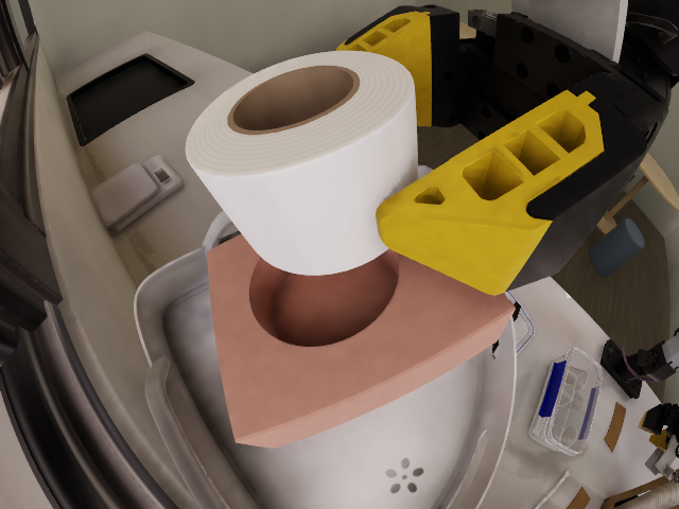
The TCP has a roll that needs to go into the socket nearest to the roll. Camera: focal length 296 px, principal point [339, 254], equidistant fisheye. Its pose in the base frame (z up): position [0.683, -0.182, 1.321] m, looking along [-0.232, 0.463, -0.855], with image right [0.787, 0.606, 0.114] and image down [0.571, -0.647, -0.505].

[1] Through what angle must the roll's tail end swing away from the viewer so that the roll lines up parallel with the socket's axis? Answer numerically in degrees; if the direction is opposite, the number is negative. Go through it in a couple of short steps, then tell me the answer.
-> Leading end at [327, 196]
30 mm back along its center line: [303, 128]
If it were straight, that would be at [301, 123]
The difference has a component of 4.9 px toward the viewer
At about 1.32 px/mm, that's 4.9 / 1.32 = 3.7 mm
Its tail end leans asin(3.7 / 30) = 7° that way, so its leading end points away from the viewer
Answer: 7

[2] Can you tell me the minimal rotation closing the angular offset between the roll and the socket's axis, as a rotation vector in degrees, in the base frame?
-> [-4, -6, -2]

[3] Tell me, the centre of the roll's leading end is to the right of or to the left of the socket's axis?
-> right

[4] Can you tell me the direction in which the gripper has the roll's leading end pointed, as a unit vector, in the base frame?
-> [0.26, 0.17, -0.95]

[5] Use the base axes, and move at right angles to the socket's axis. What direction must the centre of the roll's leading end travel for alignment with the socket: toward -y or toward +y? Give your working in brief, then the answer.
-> Move to the right ≈ -14.0 mm, along [0.50, 0.82, 0.28]
Move away from the viewer ≈ -7.7 mm, along [-0.79, 0.56, -0.25]
y: -14.0 × 0.82 + -7.7 × 0.56 = -15.8 mm
Answer: -y

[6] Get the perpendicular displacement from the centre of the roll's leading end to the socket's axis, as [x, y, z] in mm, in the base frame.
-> [-0.9, -15.9, -2.0]

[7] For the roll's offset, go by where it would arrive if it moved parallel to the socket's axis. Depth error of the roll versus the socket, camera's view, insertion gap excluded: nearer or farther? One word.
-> farther

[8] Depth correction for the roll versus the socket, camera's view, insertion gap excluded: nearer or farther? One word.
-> nearer
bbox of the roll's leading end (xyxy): [246, 142, 418, 276]
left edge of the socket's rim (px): [249, 301]
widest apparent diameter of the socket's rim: 156 px
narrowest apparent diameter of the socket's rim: 123 px
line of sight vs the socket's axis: 40 degrees
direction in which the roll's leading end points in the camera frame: [0.20, 0.52, 0.83]
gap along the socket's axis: 28.1 mm
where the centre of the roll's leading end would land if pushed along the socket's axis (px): [345, 246]
